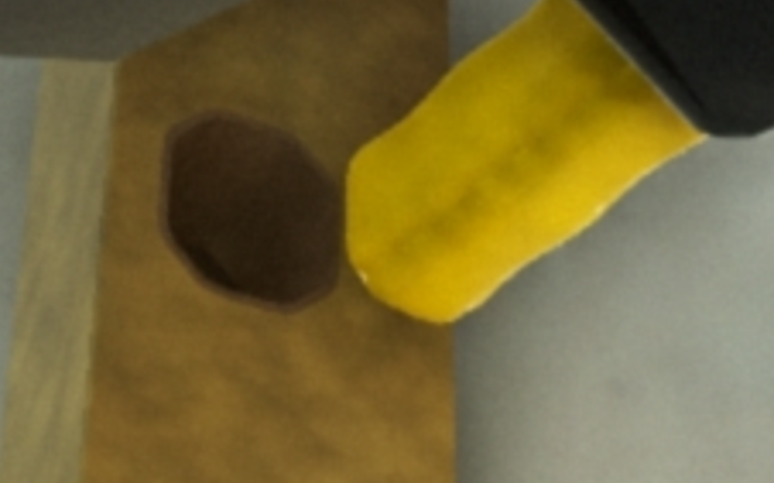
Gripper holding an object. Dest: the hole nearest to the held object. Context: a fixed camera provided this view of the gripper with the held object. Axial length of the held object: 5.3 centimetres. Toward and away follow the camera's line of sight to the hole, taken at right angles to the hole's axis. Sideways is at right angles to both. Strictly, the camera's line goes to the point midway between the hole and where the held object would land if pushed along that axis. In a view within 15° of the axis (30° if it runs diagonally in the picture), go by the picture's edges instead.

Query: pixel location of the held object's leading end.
[394, 247]

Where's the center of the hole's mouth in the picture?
[251, 209]

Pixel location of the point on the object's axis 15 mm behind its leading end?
[538, 131]

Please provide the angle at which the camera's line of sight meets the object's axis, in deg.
50

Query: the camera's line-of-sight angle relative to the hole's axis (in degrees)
42

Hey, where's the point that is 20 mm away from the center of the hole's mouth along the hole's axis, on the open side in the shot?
[390, 31]

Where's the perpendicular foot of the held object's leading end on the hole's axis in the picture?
[271, 184]

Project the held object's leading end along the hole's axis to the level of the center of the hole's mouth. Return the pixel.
[373, 271]

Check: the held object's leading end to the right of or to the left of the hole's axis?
Right

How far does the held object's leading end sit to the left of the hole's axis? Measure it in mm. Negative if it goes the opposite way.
-8.8

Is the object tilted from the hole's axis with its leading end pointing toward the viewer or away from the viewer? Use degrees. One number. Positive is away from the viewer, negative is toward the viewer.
-5

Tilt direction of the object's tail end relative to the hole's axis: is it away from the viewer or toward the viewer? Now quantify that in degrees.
5 deg away

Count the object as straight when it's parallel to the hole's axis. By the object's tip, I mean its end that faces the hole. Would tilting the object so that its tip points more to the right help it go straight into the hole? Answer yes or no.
yes
